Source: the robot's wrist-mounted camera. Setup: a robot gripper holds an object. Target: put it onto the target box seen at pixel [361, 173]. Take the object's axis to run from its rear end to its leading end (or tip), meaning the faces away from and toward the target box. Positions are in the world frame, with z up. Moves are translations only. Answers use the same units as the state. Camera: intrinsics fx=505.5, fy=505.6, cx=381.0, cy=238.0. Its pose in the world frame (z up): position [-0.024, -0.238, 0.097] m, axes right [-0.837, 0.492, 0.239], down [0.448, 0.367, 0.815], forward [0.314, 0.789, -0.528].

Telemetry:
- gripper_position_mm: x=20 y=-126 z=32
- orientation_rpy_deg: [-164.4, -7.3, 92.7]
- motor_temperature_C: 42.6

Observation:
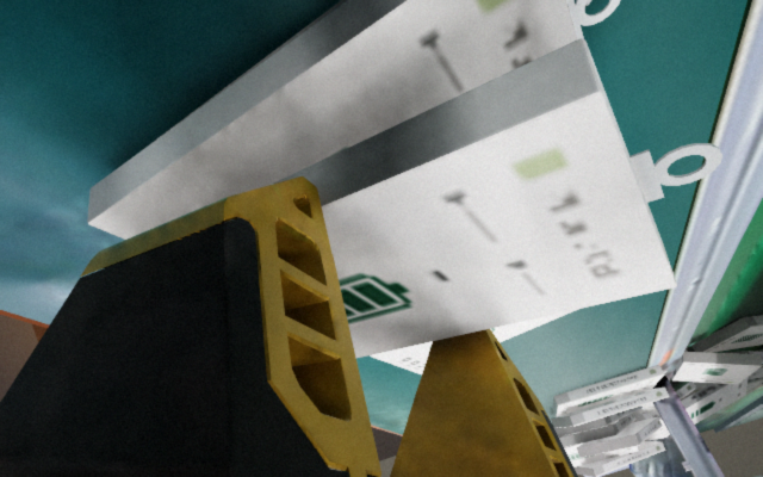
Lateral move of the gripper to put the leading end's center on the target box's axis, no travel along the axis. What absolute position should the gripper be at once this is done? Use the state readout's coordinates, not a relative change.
x=16 y=-132 z=32
